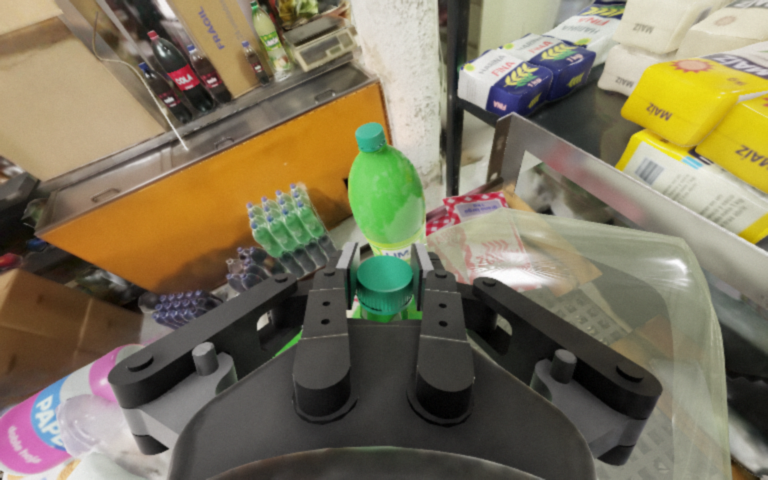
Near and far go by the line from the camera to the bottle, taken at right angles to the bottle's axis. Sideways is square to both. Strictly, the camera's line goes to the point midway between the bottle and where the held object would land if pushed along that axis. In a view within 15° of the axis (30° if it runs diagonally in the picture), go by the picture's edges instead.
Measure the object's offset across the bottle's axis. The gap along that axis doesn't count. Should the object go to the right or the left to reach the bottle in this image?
The left

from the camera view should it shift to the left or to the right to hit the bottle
to the left

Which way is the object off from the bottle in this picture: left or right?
right

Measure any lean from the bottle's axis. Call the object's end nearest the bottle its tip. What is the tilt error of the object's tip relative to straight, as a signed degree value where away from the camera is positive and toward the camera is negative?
-13.5°

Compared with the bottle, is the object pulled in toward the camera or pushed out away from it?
Pulled in

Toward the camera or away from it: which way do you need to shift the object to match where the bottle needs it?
Away

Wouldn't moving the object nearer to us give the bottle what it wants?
No

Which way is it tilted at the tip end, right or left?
left

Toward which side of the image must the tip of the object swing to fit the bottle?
Right

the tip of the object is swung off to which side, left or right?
left
